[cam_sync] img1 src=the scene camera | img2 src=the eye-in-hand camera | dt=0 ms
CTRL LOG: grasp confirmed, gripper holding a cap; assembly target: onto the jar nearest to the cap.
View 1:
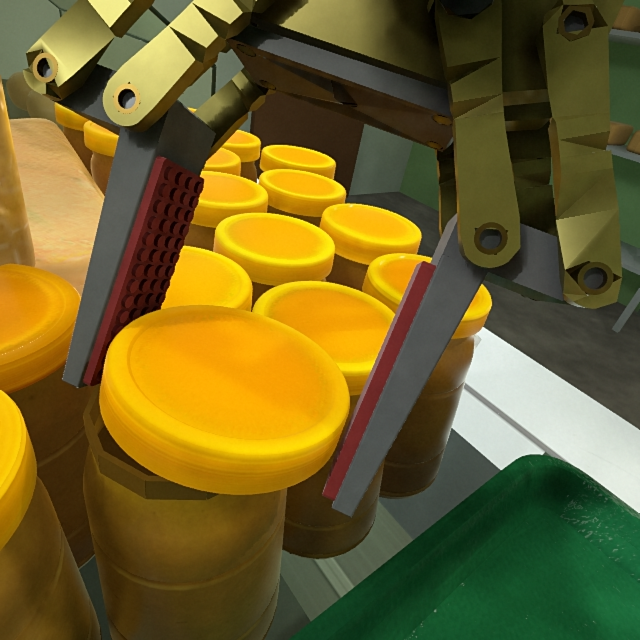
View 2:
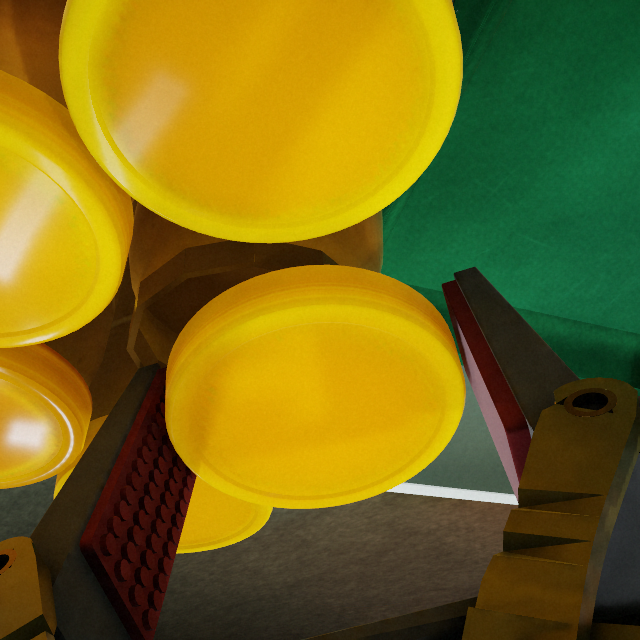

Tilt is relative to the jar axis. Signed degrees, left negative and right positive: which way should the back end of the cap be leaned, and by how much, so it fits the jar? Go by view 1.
-8°

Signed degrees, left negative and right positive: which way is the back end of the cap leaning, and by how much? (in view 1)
+8°

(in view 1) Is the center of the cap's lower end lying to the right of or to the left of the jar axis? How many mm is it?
9.6 mm right

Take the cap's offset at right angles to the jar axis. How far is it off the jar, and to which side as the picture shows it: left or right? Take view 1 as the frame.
9.6 mm to the right

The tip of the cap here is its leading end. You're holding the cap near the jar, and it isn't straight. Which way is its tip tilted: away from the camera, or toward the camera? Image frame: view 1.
toward

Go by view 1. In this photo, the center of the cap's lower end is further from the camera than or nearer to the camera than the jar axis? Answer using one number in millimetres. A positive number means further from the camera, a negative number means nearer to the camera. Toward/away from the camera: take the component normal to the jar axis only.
-8.0

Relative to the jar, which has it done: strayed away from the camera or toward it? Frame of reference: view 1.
toward
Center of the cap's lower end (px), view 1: (229, 396)
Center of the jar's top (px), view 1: (191, 400)
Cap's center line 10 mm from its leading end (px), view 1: (238, 365)
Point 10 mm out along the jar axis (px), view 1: (192, 373)
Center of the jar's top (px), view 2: (252, 350)
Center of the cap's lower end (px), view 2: (313, 382)
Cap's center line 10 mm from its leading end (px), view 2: (318, 419)
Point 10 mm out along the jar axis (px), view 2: (252, 389)
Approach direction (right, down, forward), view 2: [-0.05, -0.76, 0.65]
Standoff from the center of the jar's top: 9.6 mm
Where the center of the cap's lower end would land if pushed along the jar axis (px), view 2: (311, 346)
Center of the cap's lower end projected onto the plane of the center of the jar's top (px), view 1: (226, 423)

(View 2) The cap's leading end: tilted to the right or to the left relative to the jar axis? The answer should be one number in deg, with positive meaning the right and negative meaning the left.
-2
